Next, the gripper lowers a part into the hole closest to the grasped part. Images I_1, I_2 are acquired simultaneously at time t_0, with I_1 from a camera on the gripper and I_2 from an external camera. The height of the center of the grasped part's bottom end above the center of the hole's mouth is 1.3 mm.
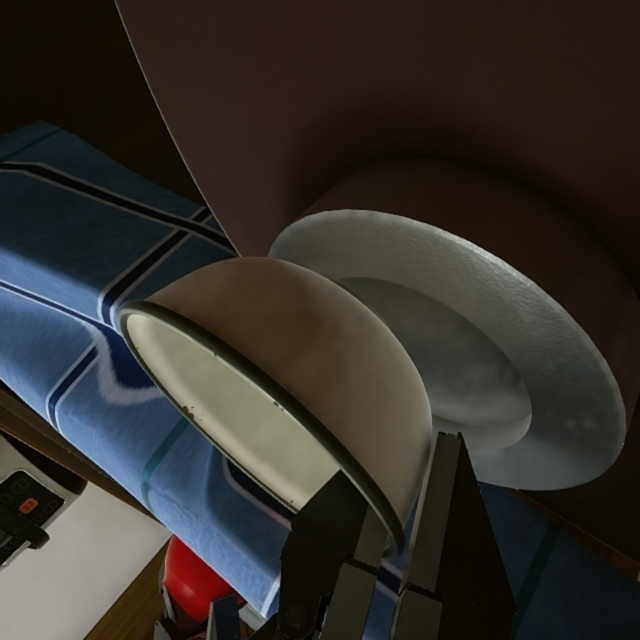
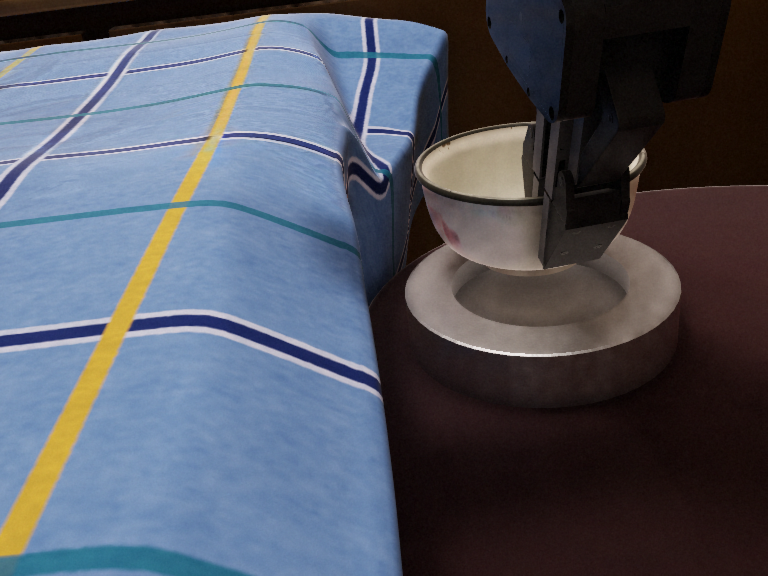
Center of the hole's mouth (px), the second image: (538, 280)
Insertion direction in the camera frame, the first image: [0.58, -0.66, 0.48]

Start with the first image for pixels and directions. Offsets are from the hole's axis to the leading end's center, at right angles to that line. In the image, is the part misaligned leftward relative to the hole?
Yes

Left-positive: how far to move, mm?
-26.7 mm
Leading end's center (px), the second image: (530, 252)
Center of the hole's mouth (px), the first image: (405, 371)
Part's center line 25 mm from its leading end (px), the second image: (529, 206)
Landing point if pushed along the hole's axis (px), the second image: (530, 255)
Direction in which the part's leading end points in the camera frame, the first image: [0.59, -0.65, 0.47]
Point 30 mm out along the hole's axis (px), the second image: (537, 222)
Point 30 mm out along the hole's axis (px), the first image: (359, 439)
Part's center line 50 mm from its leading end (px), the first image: (247, 440)
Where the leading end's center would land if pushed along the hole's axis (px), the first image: (342, 329)

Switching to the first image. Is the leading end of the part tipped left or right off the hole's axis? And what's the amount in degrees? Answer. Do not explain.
Right, 1°
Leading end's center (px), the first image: (340, 331)

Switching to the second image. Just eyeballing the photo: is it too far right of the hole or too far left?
It's too far left.

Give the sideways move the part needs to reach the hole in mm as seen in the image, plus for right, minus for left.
+3.7 mm
